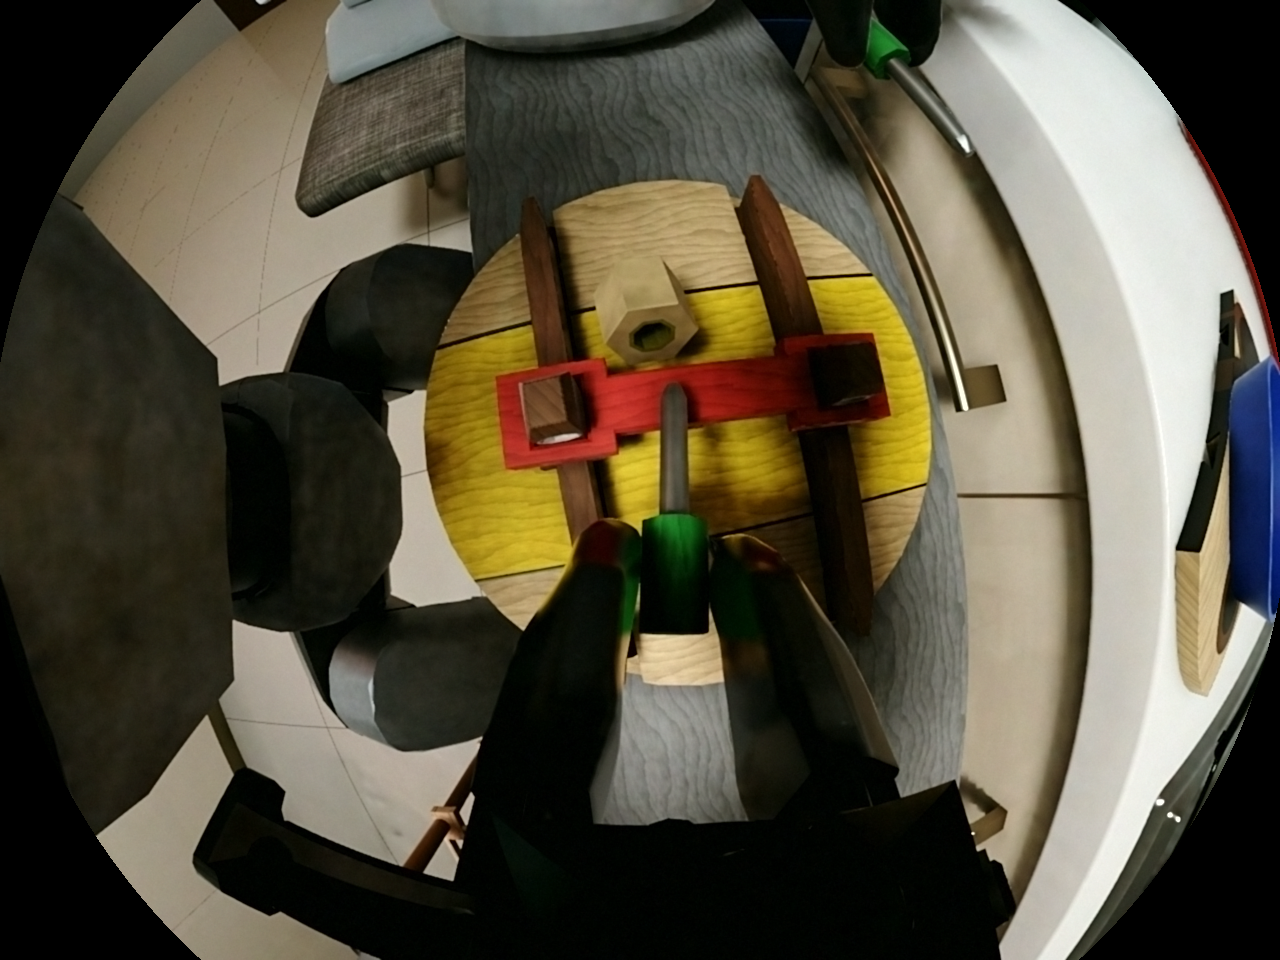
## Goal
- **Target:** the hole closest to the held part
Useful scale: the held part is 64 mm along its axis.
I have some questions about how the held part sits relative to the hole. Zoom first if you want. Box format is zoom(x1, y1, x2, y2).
zoom(570, 320, 780, 530)
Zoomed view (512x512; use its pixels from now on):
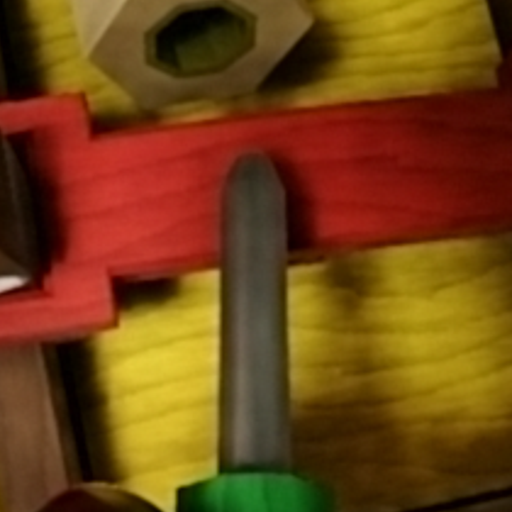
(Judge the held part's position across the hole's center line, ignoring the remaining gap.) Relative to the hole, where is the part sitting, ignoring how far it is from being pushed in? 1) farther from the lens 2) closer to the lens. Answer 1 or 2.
1
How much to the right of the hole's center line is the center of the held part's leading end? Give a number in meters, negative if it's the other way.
0.0015
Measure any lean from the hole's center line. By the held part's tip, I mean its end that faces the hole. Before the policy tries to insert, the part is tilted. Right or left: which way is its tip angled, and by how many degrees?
Right, 13 degrees
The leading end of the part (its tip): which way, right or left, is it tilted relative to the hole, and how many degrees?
Right, 13°
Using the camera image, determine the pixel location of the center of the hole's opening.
(200, 39)
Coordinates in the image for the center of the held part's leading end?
(251, 160)
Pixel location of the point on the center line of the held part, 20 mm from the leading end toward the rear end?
(253, 322)
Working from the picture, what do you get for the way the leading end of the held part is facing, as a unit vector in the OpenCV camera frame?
[0.03, -0.92, 0.38]
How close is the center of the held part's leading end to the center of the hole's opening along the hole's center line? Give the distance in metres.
0.0165 m
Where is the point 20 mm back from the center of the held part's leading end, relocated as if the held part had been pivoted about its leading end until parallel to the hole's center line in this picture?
(298, 317)
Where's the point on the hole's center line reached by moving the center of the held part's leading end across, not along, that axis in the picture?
(234, 151)
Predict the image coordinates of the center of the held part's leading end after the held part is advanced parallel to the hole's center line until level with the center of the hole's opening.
(217, 49)
